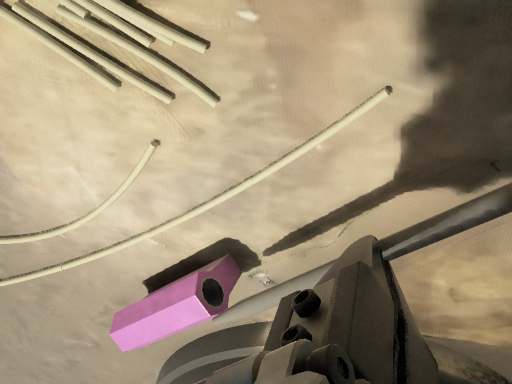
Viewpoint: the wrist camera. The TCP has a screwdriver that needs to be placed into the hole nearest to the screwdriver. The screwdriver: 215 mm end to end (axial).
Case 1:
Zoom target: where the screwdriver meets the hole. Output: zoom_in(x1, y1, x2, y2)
zoom_in(120, 220, 270, 370)
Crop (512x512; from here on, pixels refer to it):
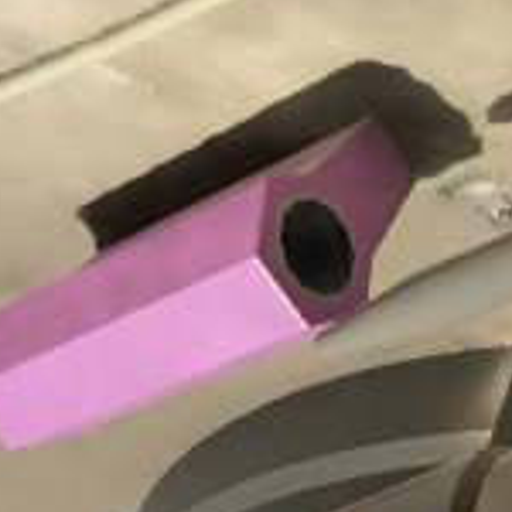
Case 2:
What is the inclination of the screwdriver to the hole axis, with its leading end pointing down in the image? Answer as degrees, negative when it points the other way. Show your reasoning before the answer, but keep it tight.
Leading end at [323, 345]
10 mm back along its center line: [393, 316]
If it were straight, that would be at [396, 316]
The difference has a component of 1.1 px up in the image
At about 10.82 px/mm, that's 1.1 / 10.82 = 0.1 mm
Its rear end leans asin(0.1 / 10) = 1° that way, so its leading end points down in the image
Answer: 1
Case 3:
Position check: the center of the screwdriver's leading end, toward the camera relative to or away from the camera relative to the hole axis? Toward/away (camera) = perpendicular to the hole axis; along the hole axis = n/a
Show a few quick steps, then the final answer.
Leading end at [323, 345], hole at [317, 246]
Gap along the axis ≈ 0.9 mm
Pushed straight in, it lands at [317, 347]
Its miss has a component of 37.3 px toward the camera
Scale that way ≈ 6.9 px/mm
Offset = 37.3 / 6.9 = 5.4 mm
Answer: toward
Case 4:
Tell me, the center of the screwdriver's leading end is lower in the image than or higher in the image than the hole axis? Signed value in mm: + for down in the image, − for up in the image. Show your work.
Leading end at [323, 345], hole at [317, 246]
Gap along the axis ≈ 0.9 mm
Pushed straight in, it lands at [317, 347]
Its miss has a component of 92.9 px down in the image
Scale that way ≈ 10.17 px/mm
Offset = 92.9 / 10.17 = 9.1 mm
Answer: 9.1
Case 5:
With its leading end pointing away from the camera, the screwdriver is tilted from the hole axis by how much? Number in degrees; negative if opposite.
2
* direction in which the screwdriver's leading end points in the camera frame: [-0.71, 0.43, 0.56]
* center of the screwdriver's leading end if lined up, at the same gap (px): [323, 243]
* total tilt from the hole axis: 2°
